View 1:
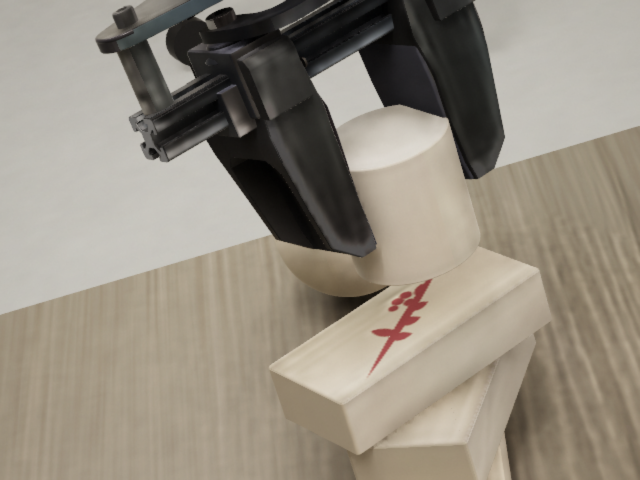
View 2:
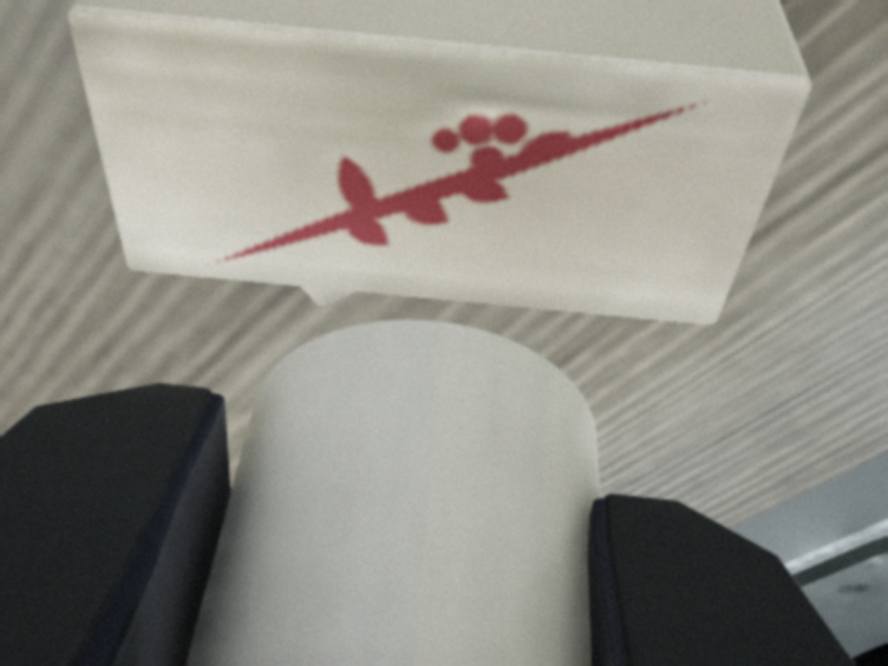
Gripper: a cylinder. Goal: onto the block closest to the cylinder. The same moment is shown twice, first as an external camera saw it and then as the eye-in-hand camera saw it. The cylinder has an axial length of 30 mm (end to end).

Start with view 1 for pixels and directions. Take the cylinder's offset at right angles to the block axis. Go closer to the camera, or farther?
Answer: Farther.
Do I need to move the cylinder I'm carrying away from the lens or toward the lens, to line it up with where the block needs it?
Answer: I need to move it away from the lens.
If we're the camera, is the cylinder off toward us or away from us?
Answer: toward us
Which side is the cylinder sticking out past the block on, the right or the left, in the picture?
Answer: right
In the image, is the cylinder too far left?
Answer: No
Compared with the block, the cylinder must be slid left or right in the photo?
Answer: Left
